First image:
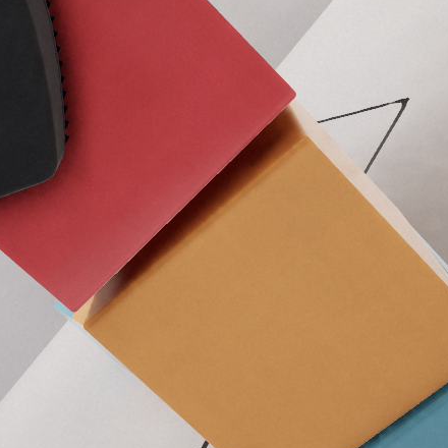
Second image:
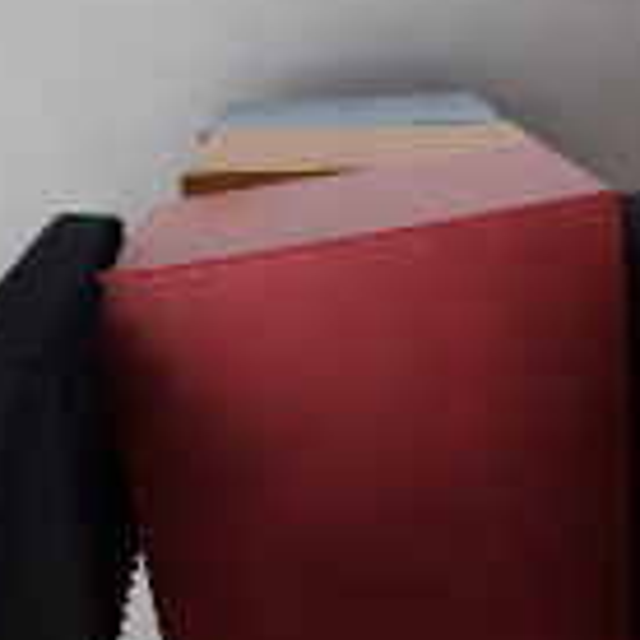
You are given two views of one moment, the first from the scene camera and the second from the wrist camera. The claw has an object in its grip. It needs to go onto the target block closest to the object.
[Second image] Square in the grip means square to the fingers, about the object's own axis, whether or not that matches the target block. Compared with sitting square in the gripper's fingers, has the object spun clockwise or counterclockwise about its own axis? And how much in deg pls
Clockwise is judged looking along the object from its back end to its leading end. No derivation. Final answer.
counterclockwise, 8°
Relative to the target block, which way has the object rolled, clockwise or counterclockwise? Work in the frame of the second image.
counterclockwise
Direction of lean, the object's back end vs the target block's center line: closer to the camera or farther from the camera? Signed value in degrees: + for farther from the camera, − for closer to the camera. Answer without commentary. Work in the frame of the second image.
-1
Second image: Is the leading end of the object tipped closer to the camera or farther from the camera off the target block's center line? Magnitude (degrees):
farther, 1°
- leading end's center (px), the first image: [180, 165]
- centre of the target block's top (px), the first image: [193, 176]
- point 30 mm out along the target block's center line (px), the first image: [61, 44]
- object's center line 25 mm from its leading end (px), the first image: [68, 56]
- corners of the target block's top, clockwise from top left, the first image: [127, 201], [271, 72], [307, 134], [77, 331]
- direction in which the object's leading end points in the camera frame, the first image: [0.70, 0.70, 0.14]
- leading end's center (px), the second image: [375, 360]
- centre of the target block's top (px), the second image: [376, 353]
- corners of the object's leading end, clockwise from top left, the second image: [149, 202], [536, 137], [589, 502], [218, 564]
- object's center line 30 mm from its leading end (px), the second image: [389, 452]
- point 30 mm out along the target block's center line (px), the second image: [389, 447]
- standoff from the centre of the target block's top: 2.9 mm
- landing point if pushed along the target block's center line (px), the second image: [374, 353]
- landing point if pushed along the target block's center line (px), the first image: [193, 177]
